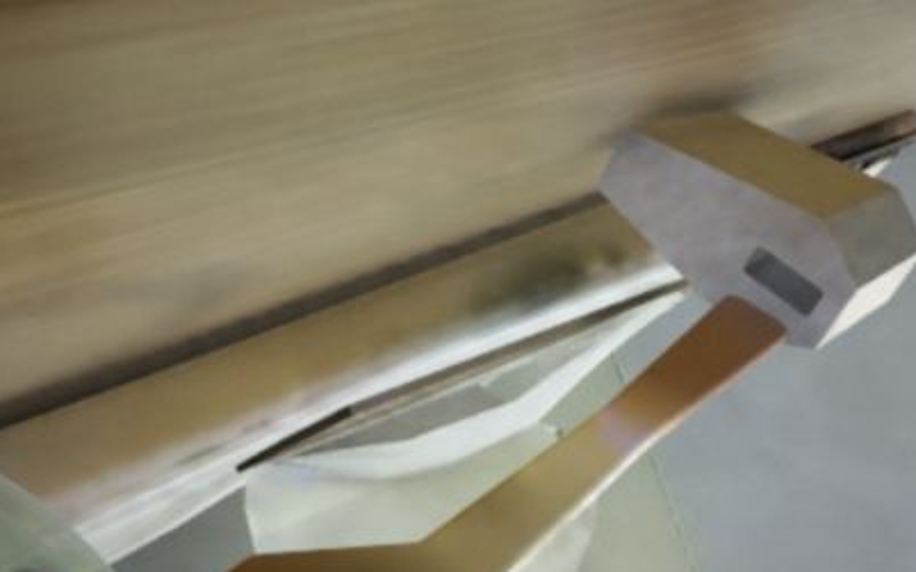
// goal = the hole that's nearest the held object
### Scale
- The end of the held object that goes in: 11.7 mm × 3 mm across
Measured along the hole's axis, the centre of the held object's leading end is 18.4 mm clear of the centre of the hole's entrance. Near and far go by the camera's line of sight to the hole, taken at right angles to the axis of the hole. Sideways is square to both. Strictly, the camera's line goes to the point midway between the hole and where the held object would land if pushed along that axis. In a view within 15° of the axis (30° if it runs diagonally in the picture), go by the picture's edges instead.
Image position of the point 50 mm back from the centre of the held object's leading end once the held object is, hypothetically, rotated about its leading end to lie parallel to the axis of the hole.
(620, 392)

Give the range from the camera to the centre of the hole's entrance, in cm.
22.5 cm

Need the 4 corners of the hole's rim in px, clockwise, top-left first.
(757, 244), (825, 292), (807, 318), (741, 270)

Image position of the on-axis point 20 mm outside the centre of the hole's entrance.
(740, 302)

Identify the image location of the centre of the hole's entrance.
(782, 281)

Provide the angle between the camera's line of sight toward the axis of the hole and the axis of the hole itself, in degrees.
21.6 degrees

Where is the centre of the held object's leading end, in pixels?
(758, 316)

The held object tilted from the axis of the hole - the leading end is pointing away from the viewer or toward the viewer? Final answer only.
away

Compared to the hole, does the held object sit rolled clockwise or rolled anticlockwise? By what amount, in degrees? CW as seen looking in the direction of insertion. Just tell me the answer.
anticlockwise, 3.5 degrees

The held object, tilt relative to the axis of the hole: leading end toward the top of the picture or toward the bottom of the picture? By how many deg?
up, 3.8 degrees

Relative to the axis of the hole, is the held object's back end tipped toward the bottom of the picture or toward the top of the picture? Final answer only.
down

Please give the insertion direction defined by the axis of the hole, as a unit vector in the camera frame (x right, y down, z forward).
[0.52, -0.21, 0.83]

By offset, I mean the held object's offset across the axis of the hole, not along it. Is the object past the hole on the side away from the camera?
No

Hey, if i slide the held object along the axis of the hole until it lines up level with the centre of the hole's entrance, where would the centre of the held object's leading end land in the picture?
(795, 295)

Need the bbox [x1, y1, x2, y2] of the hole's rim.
[741, 244, 825, 318]

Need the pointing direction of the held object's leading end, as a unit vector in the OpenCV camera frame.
[0.44, -0.25, 0.86]

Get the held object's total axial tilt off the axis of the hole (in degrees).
5.1 degrees
